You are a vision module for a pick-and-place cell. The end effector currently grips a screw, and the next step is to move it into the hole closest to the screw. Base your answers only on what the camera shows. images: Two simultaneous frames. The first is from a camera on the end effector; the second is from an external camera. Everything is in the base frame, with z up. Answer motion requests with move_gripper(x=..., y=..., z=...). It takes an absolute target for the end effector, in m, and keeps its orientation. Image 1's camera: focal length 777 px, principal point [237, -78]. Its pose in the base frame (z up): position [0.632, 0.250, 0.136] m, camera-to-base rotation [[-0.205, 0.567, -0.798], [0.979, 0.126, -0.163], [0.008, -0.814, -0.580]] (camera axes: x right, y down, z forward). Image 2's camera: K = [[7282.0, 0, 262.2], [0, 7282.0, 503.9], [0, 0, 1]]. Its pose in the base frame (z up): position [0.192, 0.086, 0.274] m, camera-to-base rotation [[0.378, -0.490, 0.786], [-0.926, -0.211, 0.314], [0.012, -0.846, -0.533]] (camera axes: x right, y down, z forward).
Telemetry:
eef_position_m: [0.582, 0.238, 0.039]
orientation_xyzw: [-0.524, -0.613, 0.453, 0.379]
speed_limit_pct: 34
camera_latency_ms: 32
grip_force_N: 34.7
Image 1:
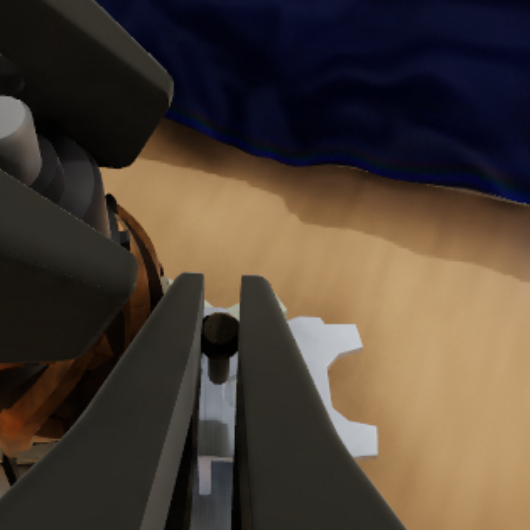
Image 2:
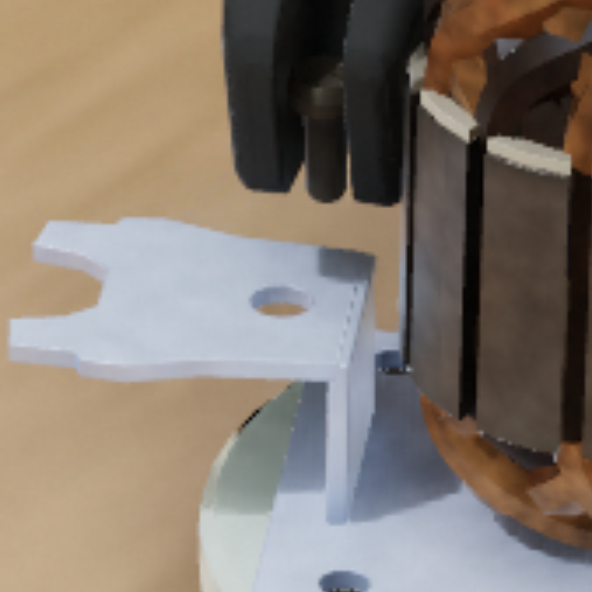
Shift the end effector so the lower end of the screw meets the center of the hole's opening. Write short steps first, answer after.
Now at [0.582, 0.238, 0.039]
Move by [-0.002, 0.002, -0.008]
x: 0.582 - 0.002 = 0.580
y: 0.238 + 0.002 = 0.240
z: 0.039 - 0.008 = 0.031
Answer: move_gripper(x=0.580, y=0.240, z=0.031)
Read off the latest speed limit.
34%
